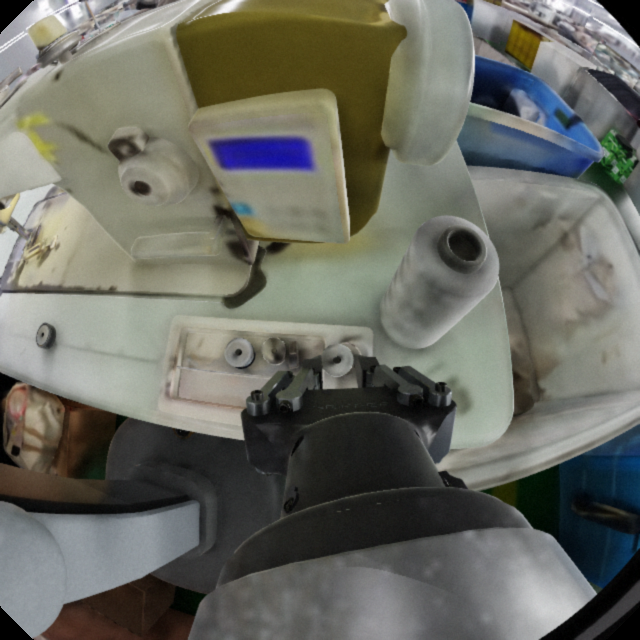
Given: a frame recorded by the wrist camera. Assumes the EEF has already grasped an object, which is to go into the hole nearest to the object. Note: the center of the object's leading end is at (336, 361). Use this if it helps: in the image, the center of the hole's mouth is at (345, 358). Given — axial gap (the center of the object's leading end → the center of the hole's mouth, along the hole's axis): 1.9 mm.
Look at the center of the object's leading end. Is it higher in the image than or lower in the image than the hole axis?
lower
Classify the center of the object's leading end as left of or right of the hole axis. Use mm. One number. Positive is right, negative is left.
-7
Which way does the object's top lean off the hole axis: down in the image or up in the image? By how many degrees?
down, 5.6°
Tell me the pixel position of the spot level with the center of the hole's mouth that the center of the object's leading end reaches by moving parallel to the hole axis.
(336, 361)
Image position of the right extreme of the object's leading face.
(352, 360)
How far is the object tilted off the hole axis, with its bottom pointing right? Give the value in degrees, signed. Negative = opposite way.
-0.3
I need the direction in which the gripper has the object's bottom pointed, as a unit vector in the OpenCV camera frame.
[0.01, 0.23, 0.97]
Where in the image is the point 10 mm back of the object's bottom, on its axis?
(337, 359)
